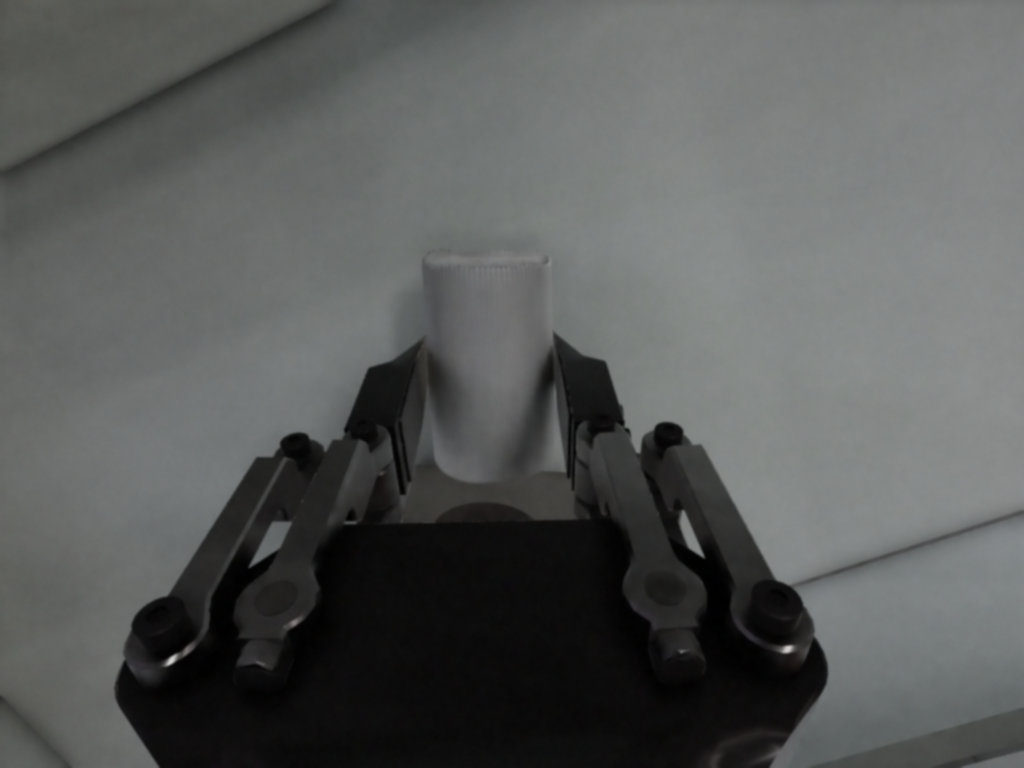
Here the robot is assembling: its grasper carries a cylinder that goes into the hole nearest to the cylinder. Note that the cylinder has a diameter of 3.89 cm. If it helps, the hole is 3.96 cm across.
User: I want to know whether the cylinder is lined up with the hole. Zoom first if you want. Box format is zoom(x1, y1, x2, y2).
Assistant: zoom(250, 150, 760, 660)
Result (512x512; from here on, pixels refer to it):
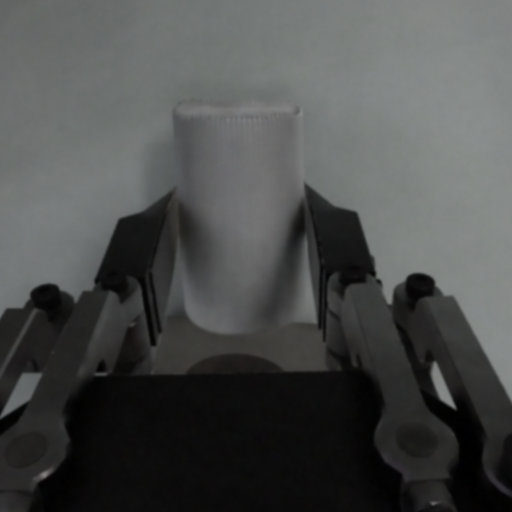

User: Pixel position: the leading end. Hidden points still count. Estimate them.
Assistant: (245, 308)

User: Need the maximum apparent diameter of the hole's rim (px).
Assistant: 114 px

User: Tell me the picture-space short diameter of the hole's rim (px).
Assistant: 71 px

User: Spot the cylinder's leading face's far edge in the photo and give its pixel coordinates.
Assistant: (247, 283)

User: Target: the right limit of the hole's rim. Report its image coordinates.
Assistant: (296, 390)

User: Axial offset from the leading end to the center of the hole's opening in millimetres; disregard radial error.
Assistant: 31 mm

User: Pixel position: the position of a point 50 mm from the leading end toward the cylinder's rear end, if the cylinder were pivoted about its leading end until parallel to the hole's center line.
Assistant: (257, 153)

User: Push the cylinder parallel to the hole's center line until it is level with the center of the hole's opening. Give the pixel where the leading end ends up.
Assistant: (239, 389)

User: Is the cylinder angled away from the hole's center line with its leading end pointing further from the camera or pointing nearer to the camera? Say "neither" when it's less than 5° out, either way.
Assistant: neither

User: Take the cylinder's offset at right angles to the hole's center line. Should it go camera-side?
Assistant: No.

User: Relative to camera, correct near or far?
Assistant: Far

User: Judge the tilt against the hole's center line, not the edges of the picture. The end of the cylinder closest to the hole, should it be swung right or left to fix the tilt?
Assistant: It should be swung left.

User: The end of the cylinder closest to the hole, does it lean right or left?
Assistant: It leans right.
